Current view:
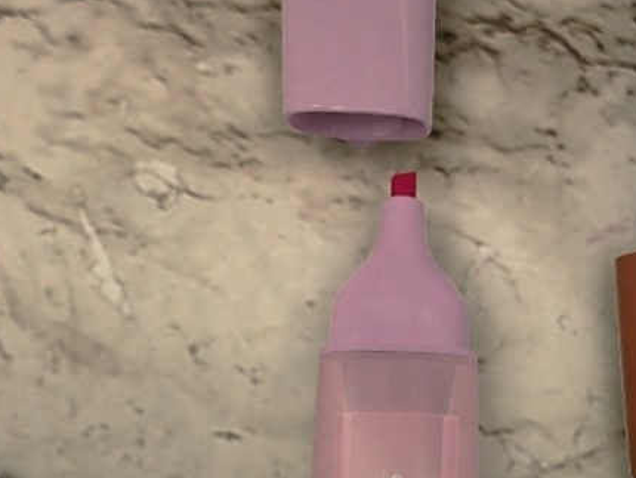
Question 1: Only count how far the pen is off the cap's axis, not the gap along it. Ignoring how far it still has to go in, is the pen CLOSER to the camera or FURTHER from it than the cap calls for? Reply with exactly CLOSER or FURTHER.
CLOSER
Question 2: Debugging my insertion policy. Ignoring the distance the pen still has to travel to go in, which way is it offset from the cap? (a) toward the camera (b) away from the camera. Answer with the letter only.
a
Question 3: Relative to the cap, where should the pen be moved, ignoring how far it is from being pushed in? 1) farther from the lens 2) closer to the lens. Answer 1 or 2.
1
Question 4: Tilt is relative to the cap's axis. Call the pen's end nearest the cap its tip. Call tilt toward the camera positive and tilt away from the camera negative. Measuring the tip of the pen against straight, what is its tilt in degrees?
-12°
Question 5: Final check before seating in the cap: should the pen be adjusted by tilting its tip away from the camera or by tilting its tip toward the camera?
It should be adjusted by tilting its tip 12° toward the camera.
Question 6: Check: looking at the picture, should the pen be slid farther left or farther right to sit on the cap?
Farther left
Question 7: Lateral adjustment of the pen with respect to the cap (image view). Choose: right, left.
Left
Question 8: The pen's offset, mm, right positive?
7 mm
